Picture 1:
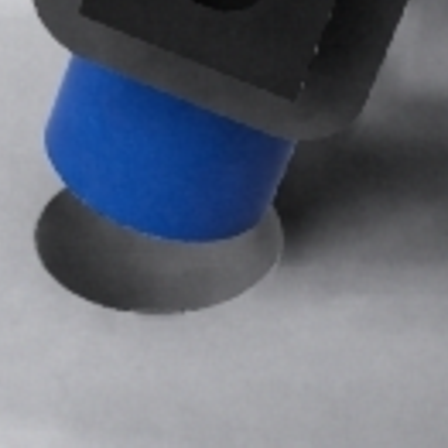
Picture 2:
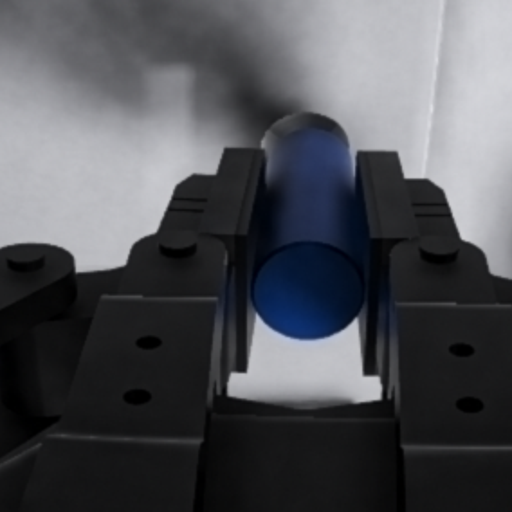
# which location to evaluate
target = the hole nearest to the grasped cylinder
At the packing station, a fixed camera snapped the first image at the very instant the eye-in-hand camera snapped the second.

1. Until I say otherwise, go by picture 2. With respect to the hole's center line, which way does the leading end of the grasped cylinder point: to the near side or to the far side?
far side

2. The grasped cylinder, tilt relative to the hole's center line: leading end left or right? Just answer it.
right

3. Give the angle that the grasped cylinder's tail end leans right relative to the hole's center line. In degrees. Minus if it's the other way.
-2
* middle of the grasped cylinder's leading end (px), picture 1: [157, 167]
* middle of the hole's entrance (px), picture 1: [159, 233]
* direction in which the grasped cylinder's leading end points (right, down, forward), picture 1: [-0.31, 0.81, 0.50]
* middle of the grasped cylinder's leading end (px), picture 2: [310, 168]
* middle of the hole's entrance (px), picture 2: [305, 148]
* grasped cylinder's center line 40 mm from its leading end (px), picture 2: [308, 264]
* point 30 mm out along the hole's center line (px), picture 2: [313, 254]
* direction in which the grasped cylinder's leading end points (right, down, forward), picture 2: [0.04, -0.22, 0.98]
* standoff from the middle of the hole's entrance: 6.2 mm
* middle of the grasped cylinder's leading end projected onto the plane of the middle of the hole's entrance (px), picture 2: [308, 148]
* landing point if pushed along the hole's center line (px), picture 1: [157, 239]
